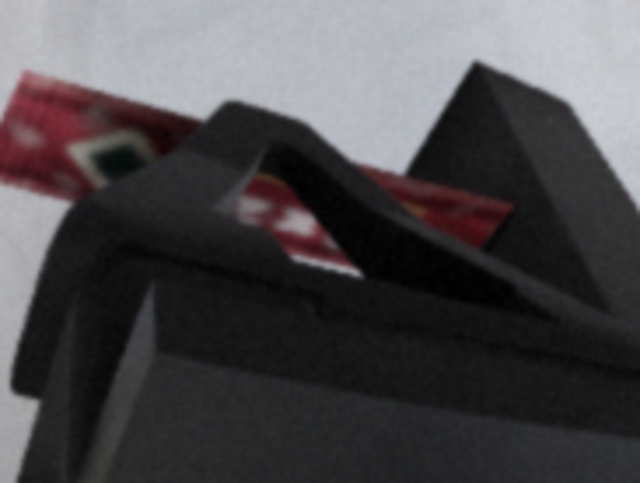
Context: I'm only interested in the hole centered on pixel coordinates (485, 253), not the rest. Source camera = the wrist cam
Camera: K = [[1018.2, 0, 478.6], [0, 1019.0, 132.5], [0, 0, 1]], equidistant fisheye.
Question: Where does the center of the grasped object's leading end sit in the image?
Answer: [477, 248]
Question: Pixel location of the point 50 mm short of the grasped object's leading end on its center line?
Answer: [220, 186]
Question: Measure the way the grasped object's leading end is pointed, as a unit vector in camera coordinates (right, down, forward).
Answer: [0.84, 0.25, 0.49]
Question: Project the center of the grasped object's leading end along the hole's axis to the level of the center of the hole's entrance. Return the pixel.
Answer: [512, 261]
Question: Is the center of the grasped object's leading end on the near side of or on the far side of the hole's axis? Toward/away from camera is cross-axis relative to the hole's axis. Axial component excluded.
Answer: Near side
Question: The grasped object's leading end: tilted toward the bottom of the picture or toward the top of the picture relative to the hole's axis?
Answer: Up
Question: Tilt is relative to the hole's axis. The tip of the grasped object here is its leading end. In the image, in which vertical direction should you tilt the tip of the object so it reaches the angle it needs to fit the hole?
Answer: Down
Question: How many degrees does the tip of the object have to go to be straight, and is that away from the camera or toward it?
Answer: 2°, toward the camera
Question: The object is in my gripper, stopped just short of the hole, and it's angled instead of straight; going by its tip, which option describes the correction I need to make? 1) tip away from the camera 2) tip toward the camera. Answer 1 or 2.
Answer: 2
